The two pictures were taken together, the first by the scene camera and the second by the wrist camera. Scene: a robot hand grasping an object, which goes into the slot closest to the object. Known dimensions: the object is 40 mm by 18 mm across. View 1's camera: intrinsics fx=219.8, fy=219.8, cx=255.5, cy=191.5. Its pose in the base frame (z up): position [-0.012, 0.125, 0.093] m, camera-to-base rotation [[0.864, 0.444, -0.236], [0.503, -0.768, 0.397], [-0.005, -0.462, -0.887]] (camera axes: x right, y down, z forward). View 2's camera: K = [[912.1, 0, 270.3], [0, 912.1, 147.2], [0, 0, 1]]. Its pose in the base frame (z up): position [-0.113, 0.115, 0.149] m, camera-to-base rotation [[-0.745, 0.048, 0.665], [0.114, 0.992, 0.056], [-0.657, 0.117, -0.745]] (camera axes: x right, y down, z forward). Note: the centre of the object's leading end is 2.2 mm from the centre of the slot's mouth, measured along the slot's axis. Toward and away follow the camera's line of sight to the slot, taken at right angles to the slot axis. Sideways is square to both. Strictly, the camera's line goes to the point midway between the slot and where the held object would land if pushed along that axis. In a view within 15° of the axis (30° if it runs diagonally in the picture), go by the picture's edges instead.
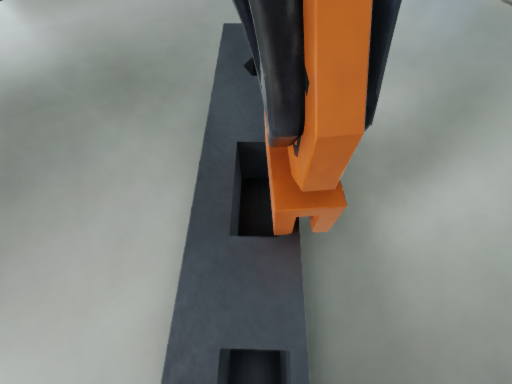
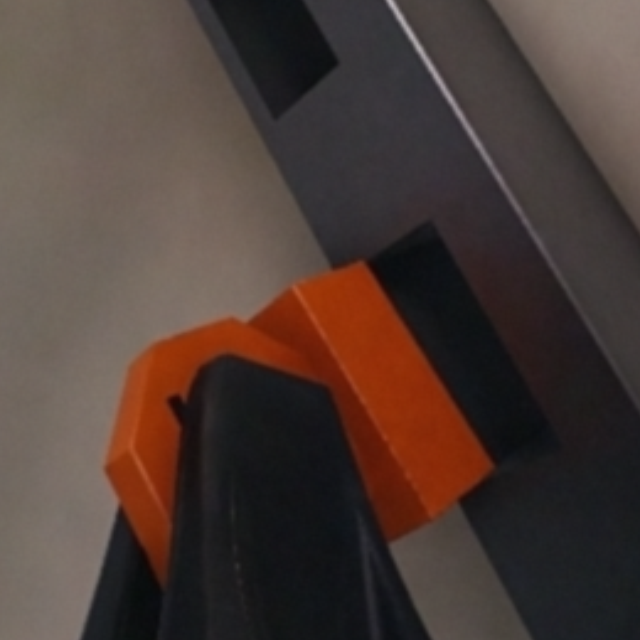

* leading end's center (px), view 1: [293, 181]
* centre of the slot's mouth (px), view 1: [258, 183]
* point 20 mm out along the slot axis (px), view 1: [258, 151]
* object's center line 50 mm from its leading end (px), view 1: [317, 35]
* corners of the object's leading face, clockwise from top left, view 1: [265, 142], [308, 138], [328, 231], [274, 235]
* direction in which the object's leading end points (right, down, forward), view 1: [0.07, 0.46, 0.89]
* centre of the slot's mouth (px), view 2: [451, 351]
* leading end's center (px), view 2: [391, 383]
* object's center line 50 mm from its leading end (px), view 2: [196, 492]
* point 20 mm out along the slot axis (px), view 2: [384, 389]
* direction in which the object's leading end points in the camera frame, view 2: [0.62, -0.08, 0.78]
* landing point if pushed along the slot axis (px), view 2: [398, 379]
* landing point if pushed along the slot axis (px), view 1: [292, 184]
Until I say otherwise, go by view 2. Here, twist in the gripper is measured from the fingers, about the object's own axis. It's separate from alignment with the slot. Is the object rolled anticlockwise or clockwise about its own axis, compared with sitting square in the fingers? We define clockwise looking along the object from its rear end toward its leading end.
anticlockwise
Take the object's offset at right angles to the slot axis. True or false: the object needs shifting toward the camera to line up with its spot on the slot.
True
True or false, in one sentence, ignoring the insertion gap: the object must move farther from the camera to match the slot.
False, it must not move farther from the camera.
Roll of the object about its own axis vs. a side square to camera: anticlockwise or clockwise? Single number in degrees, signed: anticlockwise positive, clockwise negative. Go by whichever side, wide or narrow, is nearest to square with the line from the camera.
3.6
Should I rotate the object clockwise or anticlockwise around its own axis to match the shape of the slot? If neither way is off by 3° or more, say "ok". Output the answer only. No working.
clockwise
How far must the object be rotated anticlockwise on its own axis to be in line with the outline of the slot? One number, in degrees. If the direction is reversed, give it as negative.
-4.4
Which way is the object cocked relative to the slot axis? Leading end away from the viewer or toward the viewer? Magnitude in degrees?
away, 3.5°
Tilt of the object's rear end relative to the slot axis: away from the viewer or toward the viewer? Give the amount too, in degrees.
toward, 3.5°
